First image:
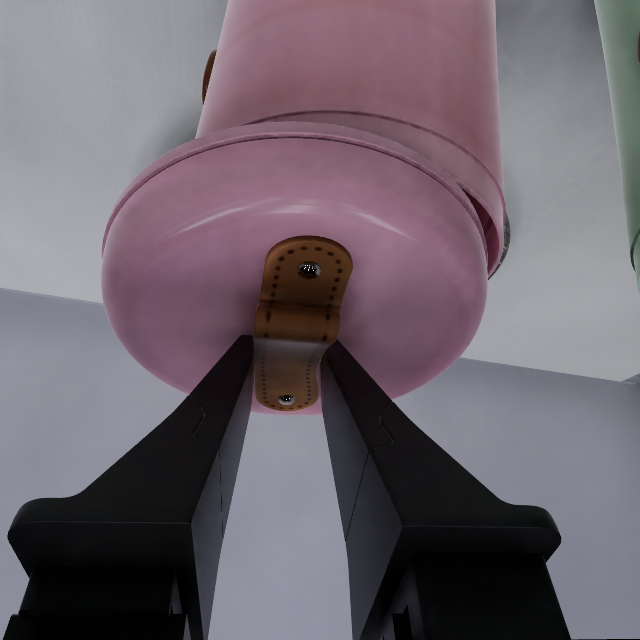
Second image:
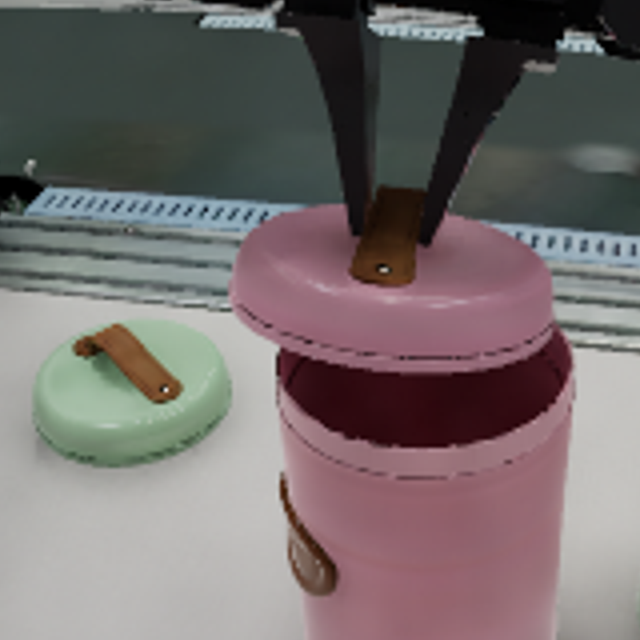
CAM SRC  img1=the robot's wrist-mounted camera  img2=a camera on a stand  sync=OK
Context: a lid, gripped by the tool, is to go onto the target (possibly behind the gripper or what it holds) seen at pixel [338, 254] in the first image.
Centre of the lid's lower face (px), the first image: [297, 279]
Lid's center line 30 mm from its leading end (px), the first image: [295, 363]
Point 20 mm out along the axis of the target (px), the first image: [333, 309]
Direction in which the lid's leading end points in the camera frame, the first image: [-0.01, -0.81, 0.58]
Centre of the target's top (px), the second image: [424, 354]
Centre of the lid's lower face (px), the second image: [391, 306]
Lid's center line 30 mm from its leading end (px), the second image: [400, 222]
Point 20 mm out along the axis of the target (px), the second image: [424, 306]
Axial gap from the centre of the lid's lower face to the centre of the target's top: 14.7 mm
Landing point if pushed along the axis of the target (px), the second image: [392, 341]
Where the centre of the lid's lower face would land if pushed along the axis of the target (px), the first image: [302, 238]
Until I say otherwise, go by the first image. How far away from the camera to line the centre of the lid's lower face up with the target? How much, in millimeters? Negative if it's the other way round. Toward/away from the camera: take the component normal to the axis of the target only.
7.4
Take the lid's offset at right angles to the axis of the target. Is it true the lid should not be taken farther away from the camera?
No
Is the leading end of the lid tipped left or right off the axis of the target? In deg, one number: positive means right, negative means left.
-5
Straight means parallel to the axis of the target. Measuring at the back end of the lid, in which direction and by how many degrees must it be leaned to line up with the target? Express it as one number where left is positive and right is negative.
+5°
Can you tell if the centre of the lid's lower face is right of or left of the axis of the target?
Left
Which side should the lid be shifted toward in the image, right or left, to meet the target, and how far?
Right, 12.2 mm
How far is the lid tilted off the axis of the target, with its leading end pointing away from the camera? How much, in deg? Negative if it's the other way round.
13
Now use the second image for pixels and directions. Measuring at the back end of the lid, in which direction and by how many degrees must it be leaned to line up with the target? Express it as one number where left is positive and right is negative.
+7°
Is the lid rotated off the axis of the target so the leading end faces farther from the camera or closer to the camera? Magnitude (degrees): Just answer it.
Closer, 12°
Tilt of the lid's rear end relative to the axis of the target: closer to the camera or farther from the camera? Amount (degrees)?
Farther, 12°
